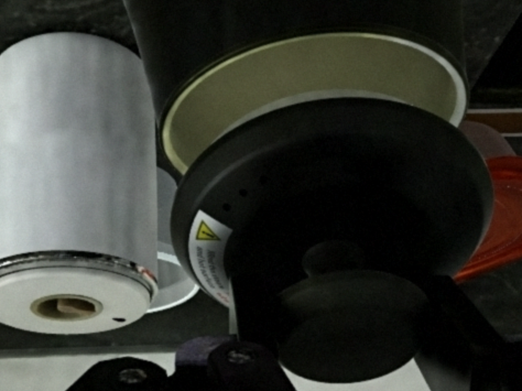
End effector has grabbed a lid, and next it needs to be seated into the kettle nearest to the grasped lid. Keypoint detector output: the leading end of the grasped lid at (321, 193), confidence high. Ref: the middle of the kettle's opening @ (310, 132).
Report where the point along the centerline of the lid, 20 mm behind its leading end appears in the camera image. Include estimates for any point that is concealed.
(332, 251)
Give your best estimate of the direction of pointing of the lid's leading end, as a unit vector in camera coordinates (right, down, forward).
[0.01, -0.72, 0.70]
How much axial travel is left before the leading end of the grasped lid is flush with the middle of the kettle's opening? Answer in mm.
16 mm
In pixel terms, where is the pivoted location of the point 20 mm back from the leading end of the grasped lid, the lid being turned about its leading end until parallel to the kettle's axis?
(332, 263)
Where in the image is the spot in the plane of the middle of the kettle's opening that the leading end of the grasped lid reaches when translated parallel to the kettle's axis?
(314, 143)
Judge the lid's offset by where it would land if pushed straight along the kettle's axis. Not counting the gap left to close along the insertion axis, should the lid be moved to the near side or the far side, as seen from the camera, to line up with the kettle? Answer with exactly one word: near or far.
near
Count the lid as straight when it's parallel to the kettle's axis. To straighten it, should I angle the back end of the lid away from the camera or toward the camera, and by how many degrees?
Away from the camera, 16 degrees
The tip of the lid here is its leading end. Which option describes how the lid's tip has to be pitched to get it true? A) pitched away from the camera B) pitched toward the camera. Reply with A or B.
B
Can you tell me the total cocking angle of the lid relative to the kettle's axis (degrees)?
16
